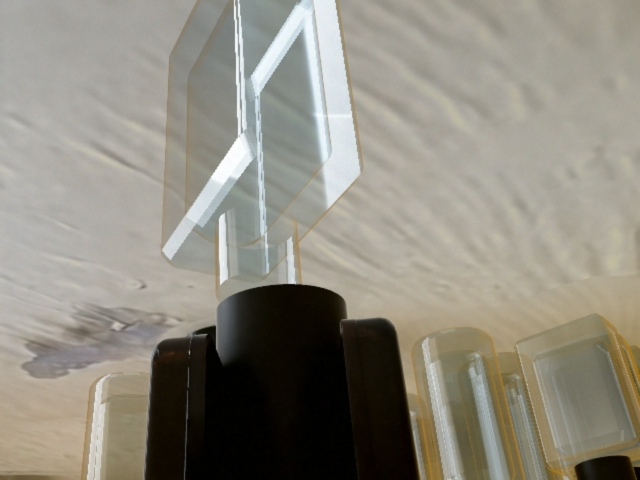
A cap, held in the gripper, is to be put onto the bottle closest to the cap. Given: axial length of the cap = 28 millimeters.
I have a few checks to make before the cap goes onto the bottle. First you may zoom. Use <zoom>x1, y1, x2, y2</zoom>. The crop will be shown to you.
<zoom>60, 150, 390, 480</zoom>
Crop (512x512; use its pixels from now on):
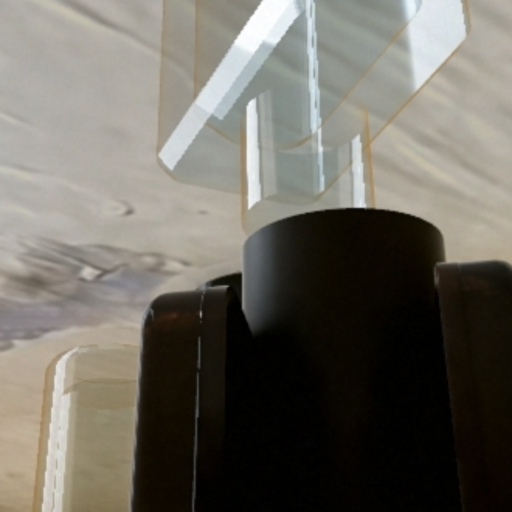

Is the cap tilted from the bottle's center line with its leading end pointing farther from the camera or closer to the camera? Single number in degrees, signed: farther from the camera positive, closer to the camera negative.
-5

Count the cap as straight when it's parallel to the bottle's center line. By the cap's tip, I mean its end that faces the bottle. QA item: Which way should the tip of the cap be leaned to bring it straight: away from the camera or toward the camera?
The tip should be leaned 5° away from the camera.

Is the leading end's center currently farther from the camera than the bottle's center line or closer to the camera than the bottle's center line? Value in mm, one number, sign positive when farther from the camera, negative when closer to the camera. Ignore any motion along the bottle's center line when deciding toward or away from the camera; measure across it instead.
3.4

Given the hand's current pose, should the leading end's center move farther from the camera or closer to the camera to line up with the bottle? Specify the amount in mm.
closer, 3.4 mm

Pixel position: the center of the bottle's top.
(309, 222)

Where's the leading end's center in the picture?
(343, 249)

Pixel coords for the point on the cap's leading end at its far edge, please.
(344, 285)

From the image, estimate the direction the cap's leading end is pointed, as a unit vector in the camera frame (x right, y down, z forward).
[-0.07, -0.88, 0.46]

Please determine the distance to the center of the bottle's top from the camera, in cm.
10.3 cm

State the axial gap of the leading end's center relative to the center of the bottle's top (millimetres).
1.3 mm

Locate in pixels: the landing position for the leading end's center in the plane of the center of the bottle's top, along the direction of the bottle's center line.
(342, 237)

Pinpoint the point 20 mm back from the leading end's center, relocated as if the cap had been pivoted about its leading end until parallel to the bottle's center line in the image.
(356, 458)

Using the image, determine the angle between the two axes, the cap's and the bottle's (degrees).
5°
